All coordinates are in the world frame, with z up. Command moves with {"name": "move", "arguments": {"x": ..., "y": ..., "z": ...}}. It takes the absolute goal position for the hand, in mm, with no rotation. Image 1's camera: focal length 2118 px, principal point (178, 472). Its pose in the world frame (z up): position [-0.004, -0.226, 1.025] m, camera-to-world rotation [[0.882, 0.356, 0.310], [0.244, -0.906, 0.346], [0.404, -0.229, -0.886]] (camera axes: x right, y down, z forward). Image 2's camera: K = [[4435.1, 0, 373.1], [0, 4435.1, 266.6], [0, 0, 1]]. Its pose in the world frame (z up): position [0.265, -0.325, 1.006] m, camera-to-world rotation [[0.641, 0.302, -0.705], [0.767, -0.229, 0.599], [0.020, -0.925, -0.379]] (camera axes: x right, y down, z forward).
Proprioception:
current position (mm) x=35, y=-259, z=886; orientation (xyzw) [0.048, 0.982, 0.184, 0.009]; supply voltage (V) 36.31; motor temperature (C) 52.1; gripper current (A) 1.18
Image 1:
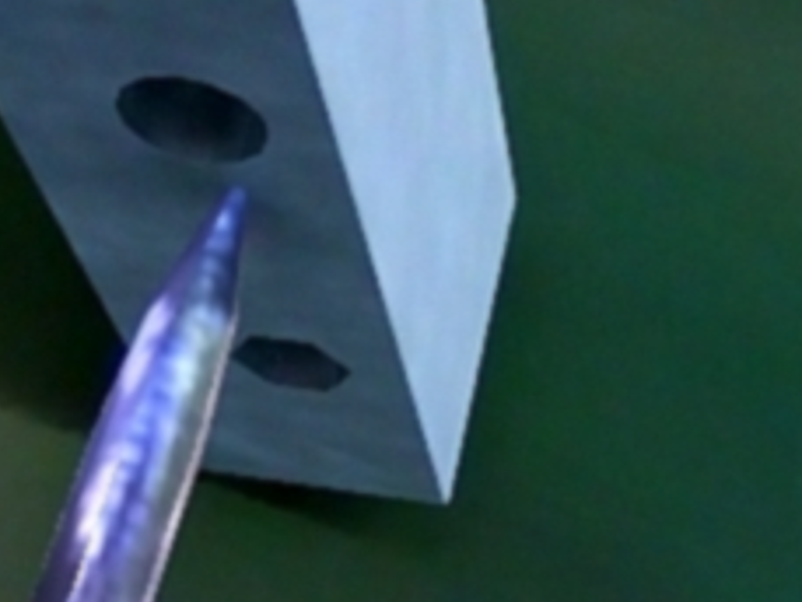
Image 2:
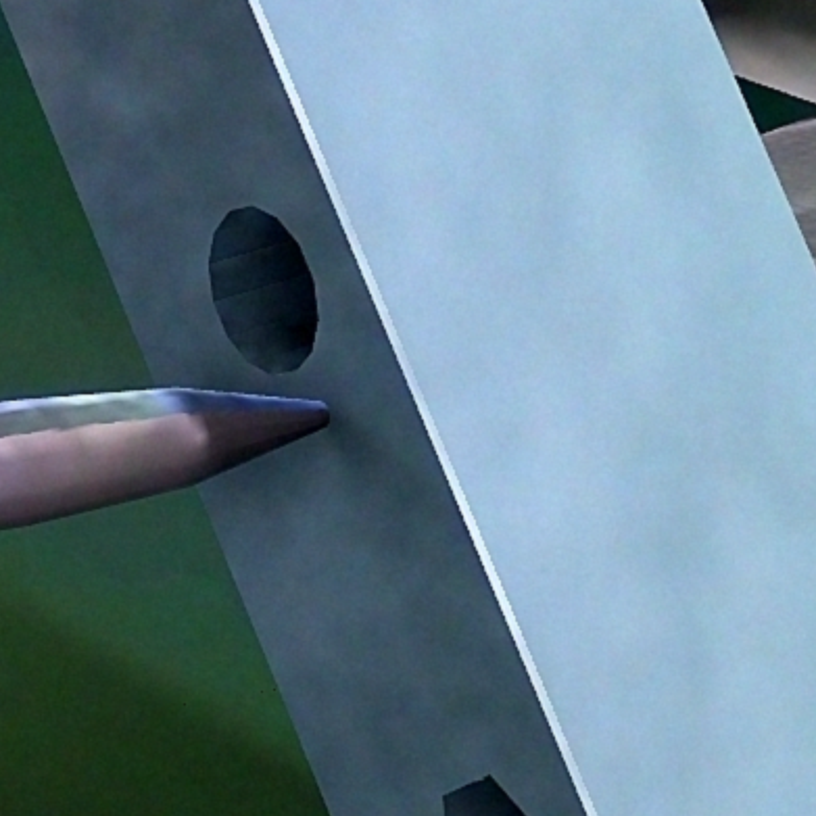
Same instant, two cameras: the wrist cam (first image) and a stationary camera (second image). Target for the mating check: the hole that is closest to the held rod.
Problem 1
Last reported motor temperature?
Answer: 52.1 C
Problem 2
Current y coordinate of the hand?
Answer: -259
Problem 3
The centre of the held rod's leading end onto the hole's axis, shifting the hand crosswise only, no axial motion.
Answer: {"name": "move", "arguments": {"x": 28, "y": -259, "z": 893}}
